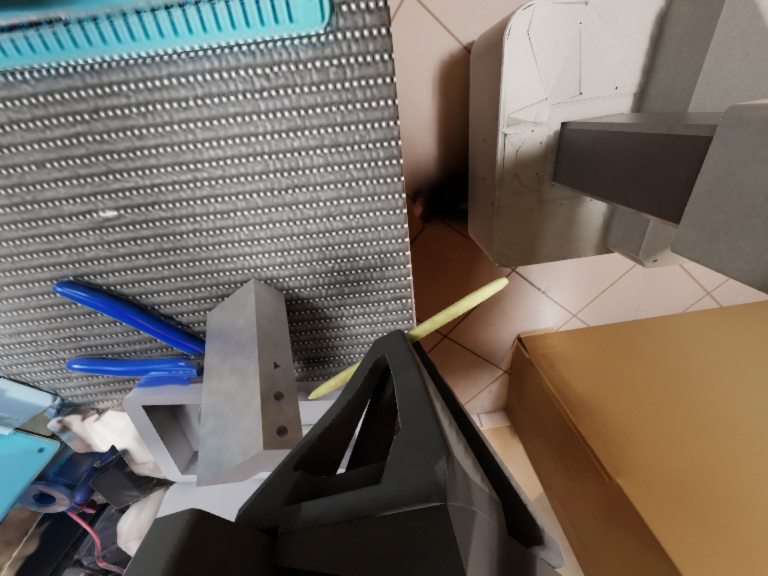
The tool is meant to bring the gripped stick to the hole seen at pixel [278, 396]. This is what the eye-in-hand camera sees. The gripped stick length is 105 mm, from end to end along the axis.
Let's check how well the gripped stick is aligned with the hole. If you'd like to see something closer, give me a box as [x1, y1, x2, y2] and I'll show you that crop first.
[250, 360, 360, 470]
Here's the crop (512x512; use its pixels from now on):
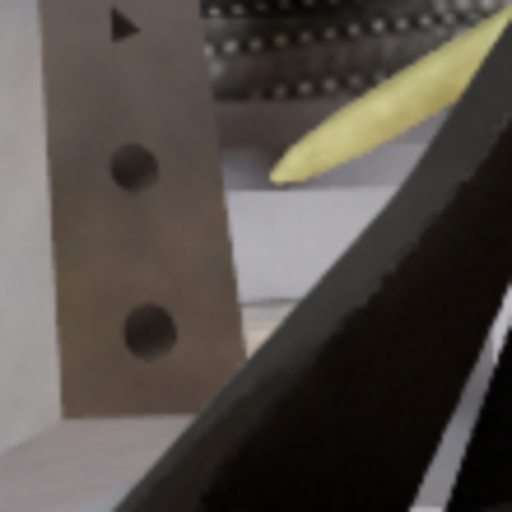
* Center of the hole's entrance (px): x=134, y=168
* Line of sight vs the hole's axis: 49 degrees
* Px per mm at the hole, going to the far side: 6.7
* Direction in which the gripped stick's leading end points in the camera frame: [-0.80, 0.54, 0.25]
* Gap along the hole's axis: 17.7 mm
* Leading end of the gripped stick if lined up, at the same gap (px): x=253, y=96
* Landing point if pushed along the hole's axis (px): x=153, y=249
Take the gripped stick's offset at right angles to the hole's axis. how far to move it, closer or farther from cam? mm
farther, 2.8 mm
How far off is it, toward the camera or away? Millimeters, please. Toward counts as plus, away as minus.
+2.8 mm
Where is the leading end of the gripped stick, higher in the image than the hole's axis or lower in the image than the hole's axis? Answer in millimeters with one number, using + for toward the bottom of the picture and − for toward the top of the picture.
+8.4
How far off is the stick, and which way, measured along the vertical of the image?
8.4 mm toward the bottom
